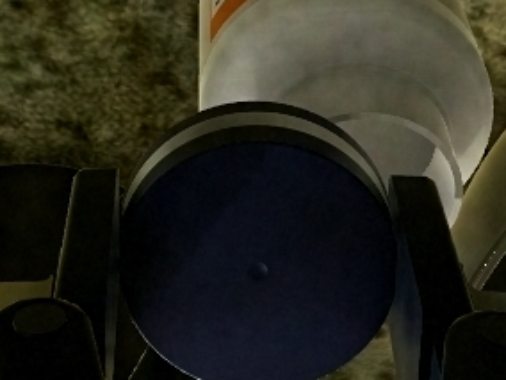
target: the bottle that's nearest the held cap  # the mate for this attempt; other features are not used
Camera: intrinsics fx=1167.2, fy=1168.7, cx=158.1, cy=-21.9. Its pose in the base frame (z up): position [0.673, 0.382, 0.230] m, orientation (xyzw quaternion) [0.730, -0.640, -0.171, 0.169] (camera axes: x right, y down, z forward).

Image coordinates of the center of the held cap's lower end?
x=254, y=224

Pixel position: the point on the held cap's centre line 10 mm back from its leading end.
x=256, y=258

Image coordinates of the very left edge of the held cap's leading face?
x=121, y=239

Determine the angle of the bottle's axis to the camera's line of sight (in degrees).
39

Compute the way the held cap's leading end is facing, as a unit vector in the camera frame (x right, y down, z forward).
[0.04, -0.28, 0.96]

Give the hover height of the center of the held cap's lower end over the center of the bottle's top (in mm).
8.1

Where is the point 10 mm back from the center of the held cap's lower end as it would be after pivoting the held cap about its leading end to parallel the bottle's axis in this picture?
x=257, y=271

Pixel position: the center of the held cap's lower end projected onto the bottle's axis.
x=366, y=231

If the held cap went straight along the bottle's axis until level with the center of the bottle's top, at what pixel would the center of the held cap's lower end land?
x=252, y=190

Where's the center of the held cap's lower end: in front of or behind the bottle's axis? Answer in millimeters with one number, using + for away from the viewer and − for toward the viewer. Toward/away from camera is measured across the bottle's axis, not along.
-3.4

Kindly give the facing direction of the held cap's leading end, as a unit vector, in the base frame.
[-0.20, -0.04, -0.98]

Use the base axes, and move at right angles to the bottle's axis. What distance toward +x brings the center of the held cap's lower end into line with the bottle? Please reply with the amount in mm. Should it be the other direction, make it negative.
1.3

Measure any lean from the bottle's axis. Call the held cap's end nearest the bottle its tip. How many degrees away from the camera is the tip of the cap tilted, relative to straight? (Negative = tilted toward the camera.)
12°

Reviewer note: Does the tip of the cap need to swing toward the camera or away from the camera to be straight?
The tip needs to swing 12° toward the camera.

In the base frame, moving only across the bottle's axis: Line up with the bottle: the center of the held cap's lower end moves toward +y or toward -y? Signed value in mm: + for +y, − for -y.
-16.6

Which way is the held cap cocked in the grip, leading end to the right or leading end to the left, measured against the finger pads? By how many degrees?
1 deg left

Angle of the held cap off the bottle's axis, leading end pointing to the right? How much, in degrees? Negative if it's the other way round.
-1

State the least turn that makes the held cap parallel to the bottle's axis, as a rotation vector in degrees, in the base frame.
[2, -12, 0]

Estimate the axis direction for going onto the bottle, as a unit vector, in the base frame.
[0.00, 0.00, -1.00]

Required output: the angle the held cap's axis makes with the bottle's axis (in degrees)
12
